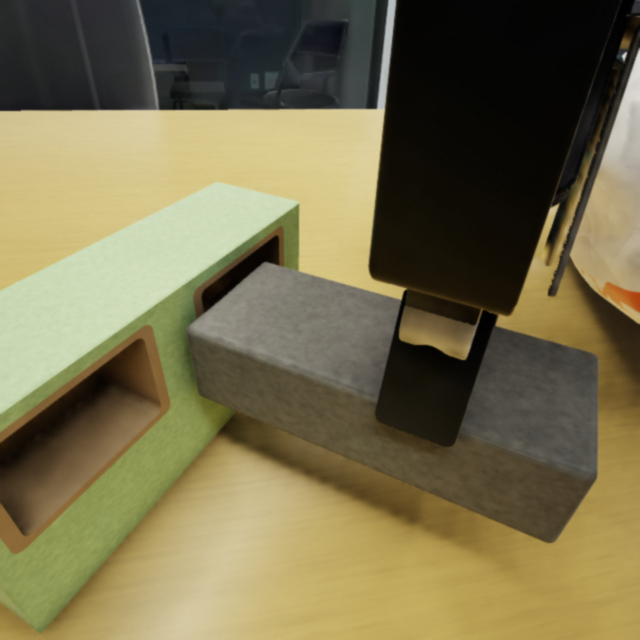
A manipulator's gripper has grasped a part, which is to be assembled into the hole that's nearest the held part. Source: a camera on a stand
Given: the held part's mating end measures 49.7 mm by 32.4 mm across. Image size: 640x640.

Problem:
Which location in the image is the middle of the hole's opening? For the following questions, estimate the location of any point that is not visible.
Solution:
(246, 295)

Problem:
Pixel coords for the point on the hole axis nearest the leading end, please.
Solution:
(251, 297)

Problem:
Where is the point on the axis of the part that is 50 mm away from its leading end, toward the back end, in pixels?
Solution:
(353, 366)

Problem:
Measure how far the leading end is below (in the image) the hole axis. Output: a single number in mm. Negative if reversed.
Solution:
12.5

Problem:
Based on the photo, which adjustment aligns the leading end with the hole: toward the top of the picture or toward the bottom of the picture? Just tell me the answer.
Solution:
Up

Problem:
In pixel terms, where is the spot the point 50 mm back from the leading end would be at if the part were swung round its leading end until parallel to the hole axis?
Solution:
(352, 369)

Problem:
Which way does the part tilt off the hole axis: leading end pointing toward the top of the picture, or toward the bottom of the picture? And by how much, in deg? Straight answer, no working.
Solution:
Down, 1.2°

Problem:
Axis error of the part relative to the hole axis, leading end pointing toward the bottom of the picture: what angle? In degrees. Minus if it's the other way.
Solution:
1.2

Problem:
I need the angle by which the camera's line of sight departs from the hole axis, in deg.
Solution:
60.2°

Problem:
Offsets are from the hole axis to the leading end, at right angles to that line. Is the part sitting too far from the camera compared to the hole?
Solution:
No

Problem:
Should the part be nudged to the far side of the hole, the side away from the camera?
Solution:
Yes

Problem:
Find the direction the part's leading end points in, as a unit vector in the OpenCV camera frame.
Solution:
[-0.90, -0.28, 0.34]

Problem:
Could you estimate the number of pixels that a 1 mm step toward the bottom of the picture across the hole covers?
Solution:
2.5

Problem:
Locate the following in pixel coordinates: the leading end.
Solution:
(231, 324)

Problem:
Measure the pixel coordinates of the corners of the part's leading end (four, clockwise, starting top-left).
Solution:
(182, 326), (263, 259), (267, 323), (196, 396)

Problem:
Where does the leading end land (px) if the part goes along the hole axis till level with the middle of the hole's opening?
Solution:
(226, 322)
